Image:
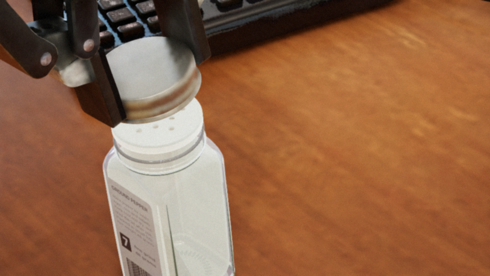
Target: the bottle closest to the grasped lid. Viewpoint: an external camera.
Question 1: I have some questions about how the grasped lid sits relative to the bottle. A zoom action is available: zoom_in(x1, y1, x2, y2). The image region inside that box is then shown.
zoom_in(80, 30, 250, 200)
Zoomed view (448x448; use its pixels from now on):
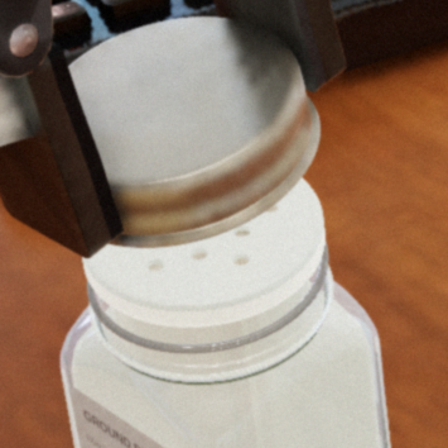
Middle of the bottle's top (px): [201, 224]
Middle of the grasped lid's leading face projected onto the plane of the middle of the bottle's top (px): [194, 231]
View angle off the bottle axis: 51°
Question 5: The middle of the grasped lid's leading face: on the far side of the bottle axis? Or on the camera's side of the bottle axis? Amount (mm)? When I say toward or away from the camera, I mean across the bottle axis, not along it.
Camera's side, 1.6 mm
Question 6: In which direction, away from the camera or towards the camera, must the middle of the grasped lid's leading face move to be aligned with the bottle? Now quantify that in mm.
Away, 1.6 mm
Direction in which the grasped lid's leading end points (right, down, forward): [0.18, 0.74, 0.65]
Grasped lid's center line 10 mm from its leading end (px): [168, 107]
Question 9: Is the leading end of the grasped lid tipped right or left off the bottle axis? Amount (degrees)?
Right, 7°
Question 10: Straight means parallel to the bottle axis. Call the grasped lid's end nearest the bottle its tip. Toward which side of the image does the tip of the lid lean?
Right
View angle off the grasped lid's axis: 53°
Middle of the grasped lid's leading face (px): [182, 156]
